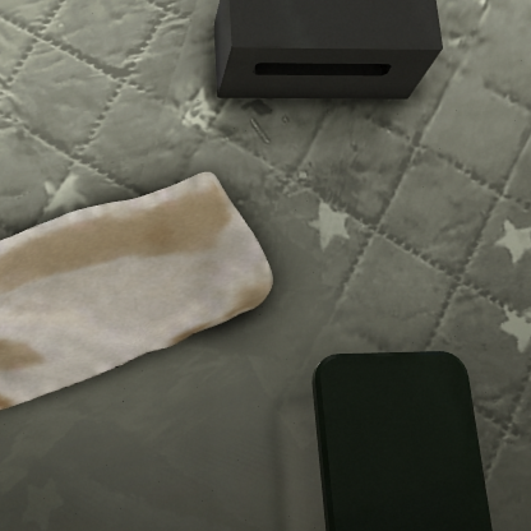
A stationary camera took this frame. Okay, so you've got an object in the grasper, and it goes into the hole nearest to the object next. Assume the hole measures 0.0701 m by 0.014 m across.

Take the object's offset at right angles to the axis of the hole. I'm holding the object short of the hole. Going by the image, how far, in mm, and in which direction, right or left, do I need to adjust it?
17 mm, left
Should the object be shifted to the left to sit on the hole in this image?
Yes
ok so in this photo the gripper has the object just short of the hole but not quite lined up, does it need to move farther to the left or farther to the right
farther to the left
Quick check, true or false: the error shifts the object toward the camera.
True
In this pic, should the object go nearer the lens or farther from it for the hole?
Farther
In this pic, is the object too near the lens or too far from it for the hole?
Too near
